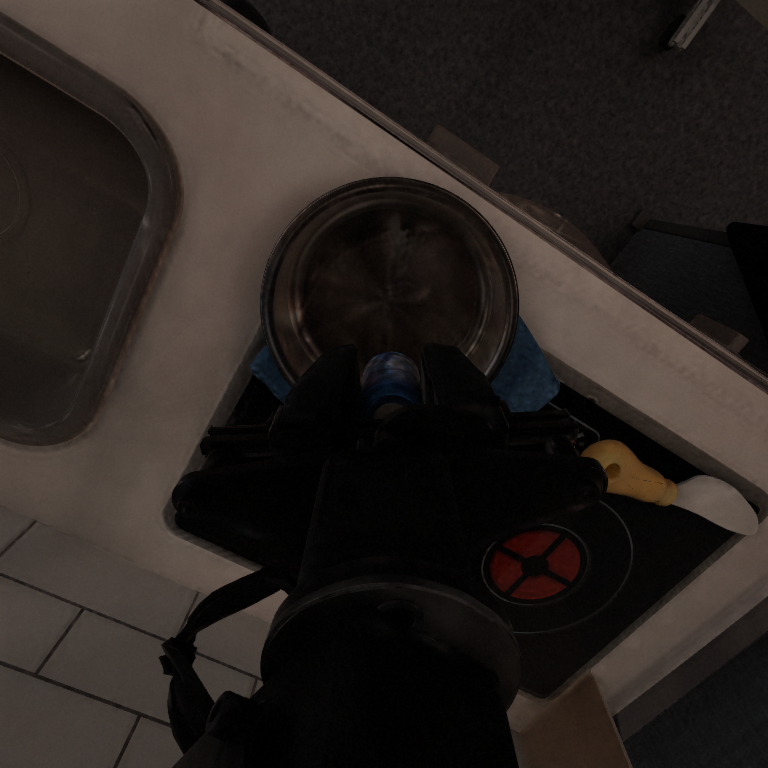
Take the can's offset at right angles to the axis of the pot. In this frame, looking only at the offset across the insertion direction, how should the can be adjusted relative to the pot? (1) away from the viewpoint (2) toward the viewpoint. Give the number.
2
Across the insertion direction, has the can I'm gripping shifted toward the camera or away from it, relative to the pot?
It has shifted away from the camera.
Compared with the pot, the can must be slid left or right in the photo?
Left
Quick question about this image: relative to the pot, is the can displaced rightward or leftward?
It's displaced rightward.
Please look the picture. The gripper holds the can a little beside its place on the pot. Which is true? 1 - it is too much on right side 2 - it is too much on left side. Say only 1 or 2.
1
